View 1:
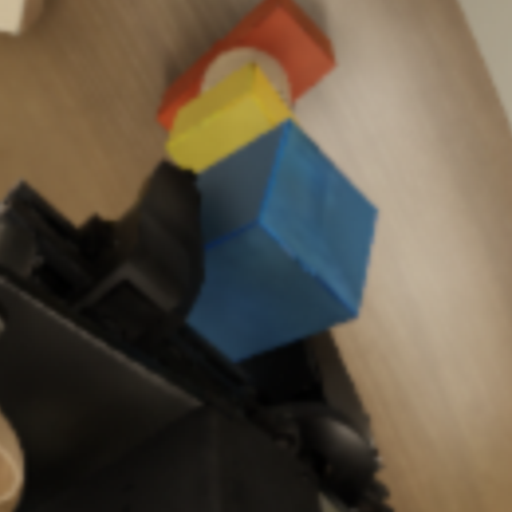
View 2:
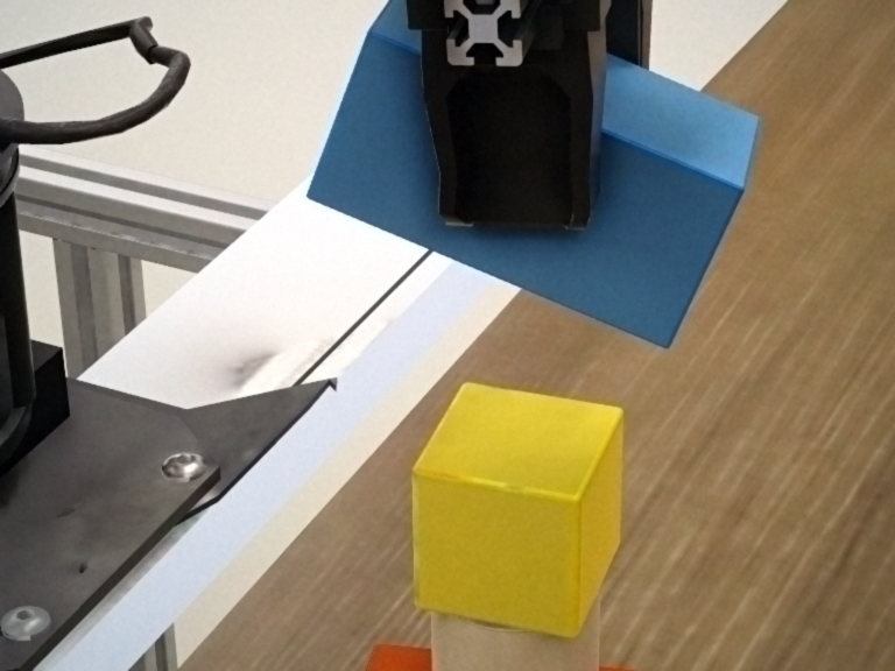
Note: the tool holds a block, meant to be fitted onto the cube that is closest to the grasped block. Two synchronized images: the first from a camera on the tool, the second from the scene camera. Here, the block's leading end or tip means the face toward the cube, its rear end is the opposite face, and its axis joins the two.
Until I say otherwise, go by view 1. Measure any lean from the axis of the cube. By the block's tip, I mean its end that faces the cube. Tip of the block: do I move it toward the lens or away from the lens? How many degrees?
Away from the lens, 18°
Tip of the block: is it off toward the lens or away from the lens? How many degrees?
Toward the lens, 18°
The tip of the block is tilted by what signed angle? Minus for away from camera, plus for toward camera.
+18°
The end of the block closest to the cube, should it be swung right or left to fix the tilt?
It should be swung left.
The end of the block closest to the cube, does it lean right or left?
It leans right.
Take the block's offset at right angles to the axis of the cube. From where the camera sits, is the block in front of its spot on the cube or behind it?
in front
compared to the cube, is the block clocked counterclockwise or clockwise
counterclockwise
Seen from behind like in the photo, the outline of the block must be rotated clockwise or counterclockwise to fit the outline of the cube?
clockwise
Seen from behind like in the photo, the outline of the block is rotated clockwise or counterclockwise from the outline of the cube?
counterclockwise
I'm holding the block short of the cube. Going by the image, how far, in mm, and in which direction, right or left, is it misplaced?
1.0 mm, right
